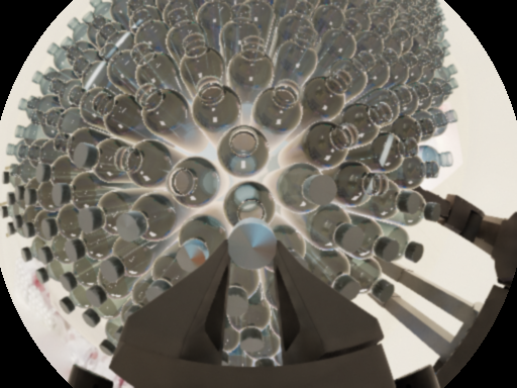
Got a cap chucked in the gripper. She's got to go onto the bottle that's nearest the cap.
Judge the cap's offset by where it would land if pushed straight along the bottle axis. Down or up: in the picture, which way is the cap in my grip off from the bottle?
down
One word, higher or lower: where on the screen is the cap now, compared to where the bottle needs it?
lower
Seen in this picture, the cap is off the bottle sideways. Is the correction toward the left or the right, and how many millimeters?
Toward the right, 2.2 mm
